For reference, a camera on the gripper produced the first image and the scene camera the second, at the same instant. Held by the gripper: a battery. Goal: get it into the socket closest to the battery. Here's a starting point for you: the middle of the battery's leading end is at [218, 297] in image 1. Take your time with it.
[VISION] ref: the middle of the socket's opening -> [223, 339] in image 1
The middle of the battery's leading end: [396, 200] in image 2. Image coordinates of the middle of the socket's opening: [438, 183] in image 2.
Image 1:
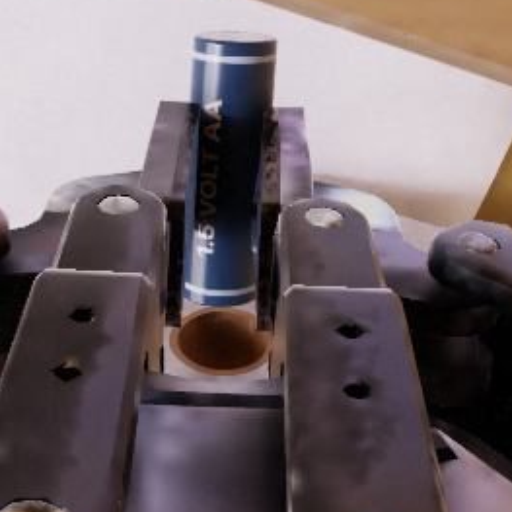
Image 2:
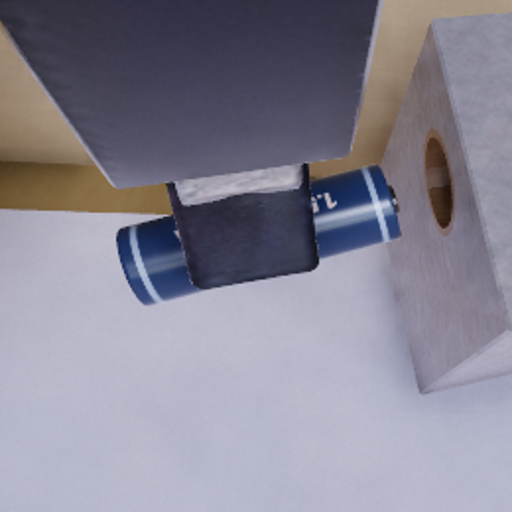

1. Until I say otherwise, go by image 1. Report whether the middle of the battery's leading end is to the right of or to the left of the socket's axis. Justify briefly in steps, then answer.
Leading end at [218, 297], socket at [223, 339]
Gap along the axis ≈ 8.3 mm
Pushed straight in, it lands at [218, 333]
Its miss has a component of 4.7 px left
Scale that way ≈ 5.38 px/mm
Offset = 4.7 / 5.38 = 0.9 mm
Answer: left
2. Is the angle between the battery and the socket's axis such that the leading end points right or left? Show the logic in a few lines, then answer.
Leading end at [218, 297]
30 mm back along its center line: [226, 138]
If it were straight, that would be at [221, 149]
The difference has a component of 5.2 px right
At about 5.91 px/mm, that's 5.2 / 5.91 = 0.9 mm
Its rear end leans asin(0.9 / 30) = 2° that way, so its leading end points left
Answer: left
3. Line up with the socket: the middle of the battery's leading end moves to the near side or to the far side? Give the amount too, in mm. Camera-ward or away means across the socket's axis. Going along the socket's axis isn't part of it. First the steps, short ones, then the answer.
Image 1: leading end at [218, 297], socket at [223, 339]
Image 2: leading end at [396, 200], socket at [438, 183]
Let g be the gap along the axis, d the offset away from image 1's camera, and s the offset to the right in image 1
s ≈ -0.9 mm
In image 1 it looks 7.7 mm out along the axis: 0.79 g + 0.62 d = 7.7
In image 2 it looks 2.0 mm across the axis (down is positive): 0.76 d - 0.64 s = 2.0
Solving: g = 8.3 mm, d = 1.9 mm
Answer: near side, 1.9 mm
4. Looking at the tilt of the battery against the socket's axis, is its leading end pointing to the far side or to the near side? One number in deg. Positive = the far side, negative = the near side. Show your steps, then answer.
If it were straight, the battery would be seen about 55° from end-on
It's seen about 65° from end-on
Its rear end leans 65 - 55 = 10° to the far side, so its leading end points to the near side
Answer: -10
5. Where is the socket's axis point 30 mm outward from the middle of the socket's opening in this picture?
[225, 198]
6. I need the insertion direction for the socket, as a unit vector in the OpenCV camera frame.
[-0.06, 0.91, 0.42]
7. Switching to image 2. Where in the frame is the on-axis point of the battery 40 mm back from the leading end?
[179, 259]
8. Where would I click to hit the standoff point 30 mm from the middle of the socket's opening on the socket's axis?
[276, 206]
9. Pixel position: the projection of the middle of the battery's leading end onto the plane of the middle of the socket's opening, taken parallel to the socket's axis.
[439, 194]
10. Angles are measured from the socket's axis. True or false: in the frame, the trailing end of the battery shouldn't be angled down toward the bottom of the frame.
True
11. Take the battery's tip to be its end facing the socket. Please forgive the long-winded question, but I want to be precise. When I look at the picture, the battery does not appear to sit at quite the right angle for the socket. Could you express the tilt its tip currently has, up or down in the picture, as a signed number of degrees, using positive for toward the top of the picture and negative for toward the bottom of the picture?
+7°
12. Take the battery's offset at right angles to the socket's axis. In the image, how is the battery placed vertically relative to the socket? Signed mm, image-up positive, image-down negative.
-2.0 mm
